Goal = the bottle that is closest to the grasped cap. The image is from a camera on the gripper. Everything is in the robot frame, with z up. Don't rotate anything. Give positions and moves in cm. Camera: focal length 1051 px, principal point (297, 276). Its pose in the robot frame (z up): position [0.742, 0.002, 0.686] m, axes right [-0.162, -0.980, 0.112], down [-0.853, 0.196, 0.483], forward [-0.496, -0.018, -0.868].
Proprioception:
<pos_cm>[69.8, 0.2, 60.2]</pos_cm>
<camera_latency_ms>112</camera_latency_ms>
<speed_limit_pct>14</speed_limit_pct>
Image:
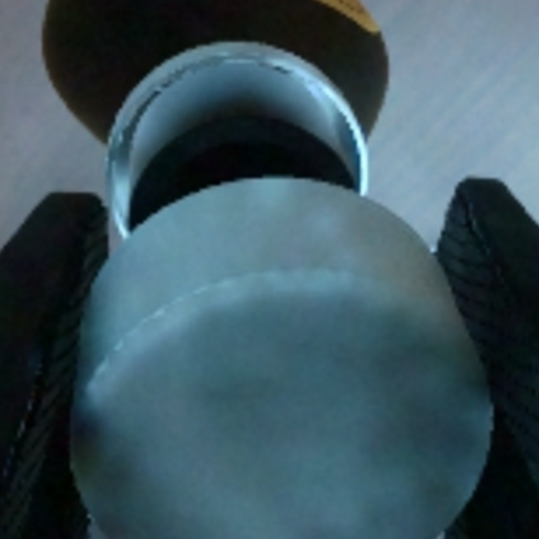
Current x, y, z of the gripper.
[69.8, 0.2, 60.2]
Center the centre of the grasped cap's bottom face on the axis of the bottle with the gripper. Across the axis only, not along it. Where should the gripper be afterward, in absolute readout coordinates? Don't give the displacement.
[69.6, 0.3, 60.2]
